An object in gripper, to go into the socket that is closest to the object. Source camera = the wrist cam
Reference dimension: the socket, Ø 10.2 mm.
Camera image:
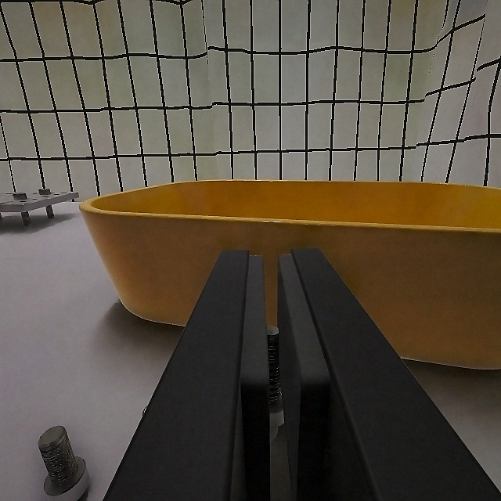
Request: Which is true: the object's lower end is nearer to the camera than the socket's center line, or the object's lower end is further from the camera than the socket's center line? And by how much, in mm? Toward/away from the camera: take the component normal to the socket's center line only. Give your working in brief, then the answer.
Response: Lower end at [272, 413], socket at [258, 426]
Gap along the axis ≈ 1.2 mm
Pushed straight in, it lands at [271, 416]
Its miss has a component of 10.1 px further from the camera
Scale that way ≈ 3.51 px/mm
Offset = 10.1 / 3.51 = 2.9 mm
Answer: 2.9 mm further

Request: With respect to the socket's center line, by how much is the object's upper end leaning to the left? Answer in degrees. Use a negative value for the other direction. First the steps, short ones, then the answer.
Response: Lower end at [272, 413]
20 mm back along its center line: [271, 351]
If it were straight, that would be at [273, 351]
The difference has a component of 1.7 px to the left
At about 4.15 px/mm, that's 1.7 / 4.15 = 0.4 mm
Its upper end leans asin(0.4 / 20) = 1° that way, so its lower end points to the right
Answer: +1
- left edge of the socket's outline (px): [238, 425]
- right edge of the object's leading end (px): [288, 414]
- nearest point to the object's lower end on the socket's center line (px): [258, 423]
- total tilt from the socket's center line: 1°
